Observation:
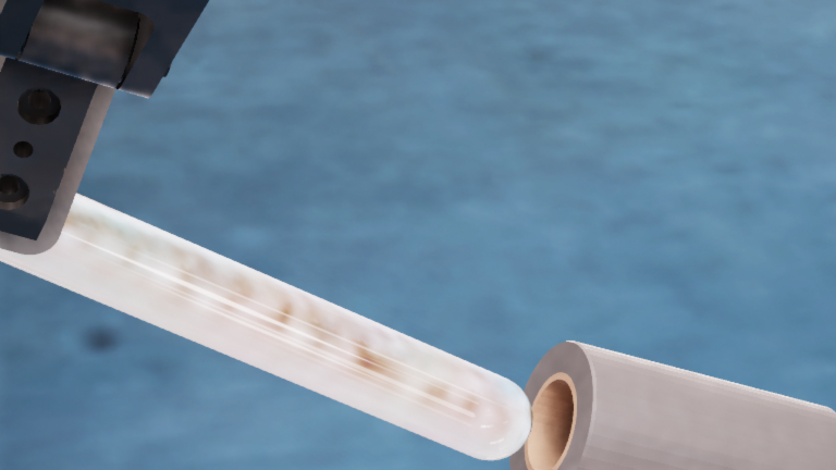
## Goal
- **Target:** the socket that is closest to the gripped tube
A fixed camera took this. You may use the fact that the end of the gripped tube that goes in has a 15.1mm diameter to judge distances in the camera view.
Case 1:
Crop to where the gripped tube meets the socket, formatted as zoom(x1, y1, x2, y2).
zoom(230, 0, 700, 470)
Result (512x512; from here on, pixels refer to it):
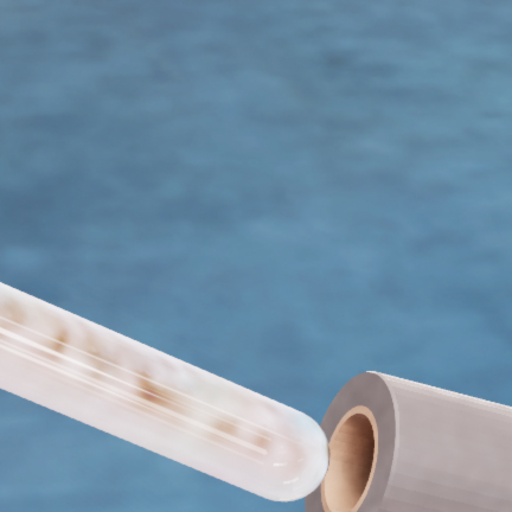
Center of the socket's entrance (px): [348, 464]
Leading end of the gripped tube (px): [322, 471]
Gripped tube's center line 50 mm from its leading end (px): [55, 358]
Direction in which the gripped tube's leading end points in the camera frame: [0.85, 0.38, 0.35]
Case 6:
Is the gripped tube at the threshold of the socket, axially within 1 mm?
No
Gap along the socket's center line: 4.5 mm
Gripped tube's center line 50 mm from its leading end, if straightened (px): [41, 403]
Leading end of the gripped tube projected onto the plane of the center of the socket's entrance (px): [346, 477]
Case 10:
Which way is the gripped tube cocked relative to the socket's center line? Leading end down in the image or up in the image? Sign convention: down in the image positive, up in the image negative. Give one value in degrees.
8
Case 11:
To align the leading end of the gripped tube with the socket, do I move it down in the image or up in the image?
Up
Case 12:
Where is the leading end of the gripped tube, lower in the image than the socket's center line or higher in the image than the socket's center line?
Lower
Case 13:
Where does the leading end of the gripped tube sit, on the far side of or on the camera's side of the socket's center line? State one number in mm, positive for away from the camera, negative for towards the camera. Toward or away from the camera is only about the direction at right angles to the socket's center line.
-0.3
